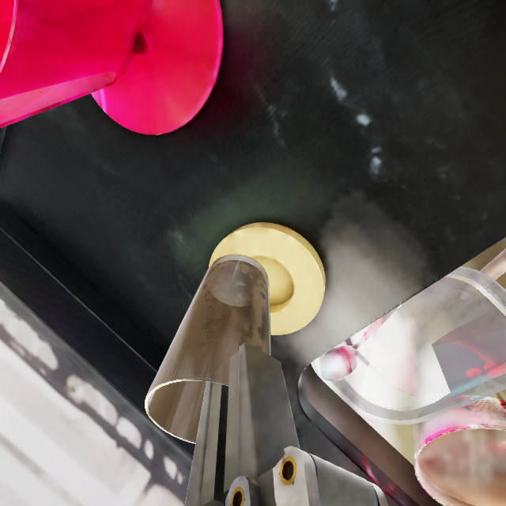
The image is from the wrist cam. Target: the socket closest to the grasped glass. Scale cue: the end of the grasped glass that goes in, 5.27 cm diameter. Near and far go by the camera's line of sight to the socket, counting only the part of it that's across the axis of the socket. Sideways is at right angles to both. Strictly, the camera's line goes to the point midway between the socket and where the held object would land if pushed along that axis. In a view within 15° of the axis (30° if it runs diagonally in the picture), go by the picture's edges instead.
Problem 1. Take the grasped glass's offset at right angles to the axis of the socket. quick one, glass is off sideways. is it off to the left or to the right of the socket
to the left
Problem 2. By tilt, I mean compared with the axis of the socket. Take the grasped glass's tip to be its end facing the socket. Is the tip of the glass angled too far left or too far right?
Too far left
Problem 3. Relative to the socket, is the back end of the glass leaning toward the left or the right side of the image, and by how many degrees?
Toward the right side, 17 degrees
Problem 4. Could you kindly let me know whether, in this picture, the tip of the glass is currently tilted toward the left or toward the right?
The tip is tilted toward the left.
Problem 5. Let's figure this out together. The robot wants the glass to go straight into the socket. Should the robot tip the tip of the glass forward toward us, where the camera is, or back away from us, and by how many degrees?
Back away from us, 3 degrees.
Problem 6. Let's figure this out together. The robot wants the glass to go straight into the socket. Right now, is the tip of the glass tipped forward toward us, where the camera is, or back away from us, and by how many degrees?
Forward toward us, 3 degrees.
